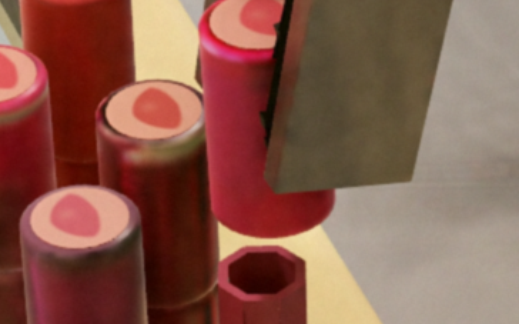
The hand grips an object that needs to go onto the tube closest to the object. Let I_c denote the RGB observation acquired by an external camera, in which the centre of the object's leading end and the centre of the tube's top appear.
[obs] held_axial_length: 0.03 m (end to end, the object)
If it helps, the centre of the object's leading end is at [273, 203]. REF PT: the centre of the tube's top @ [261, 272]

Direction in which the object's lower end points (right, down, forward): [0.08, 0.80, 0.60]
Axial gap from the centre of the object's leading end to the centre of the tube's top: 11.5 mm
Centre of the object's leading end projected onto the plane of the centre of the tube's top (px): [276, 269]
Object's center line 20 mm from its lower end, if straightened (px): [268, 84]
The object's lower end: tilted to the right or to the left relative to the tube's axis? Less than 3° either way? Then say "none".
none
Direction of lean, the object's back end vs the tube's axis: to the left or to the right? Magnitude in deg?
Left, 1°
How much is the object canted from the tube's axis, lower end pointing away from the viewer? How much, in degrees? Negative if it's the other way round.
-1
